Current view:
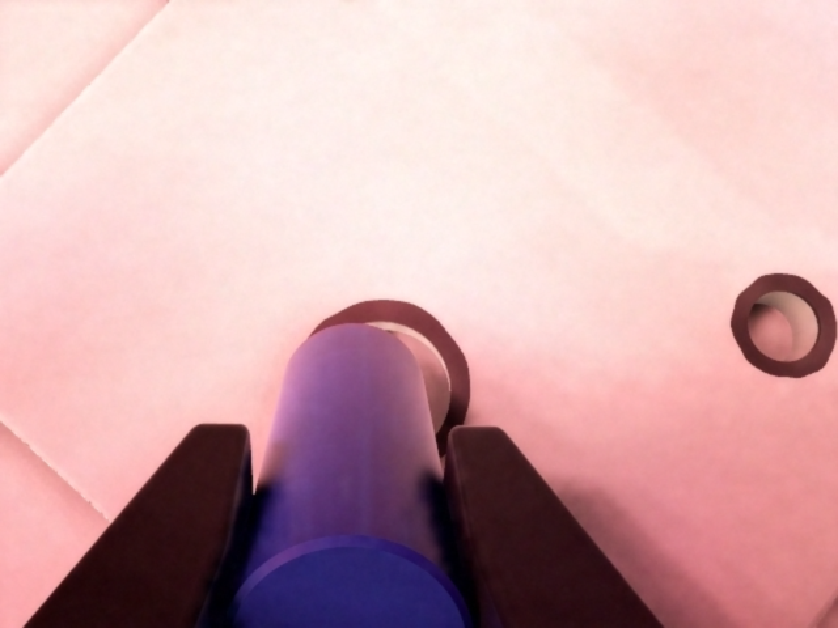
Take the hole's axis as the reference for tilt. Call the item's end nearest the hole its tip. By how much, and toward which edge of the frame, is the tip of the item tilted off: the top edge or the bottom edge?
24° toward the top edge

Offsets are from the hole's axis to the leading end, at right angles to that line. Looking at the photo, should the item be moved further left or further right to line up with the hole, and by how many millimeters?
Further right, 2.6 mm

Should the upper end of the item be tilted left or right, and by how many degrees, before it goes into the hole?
Left, 4 degrees
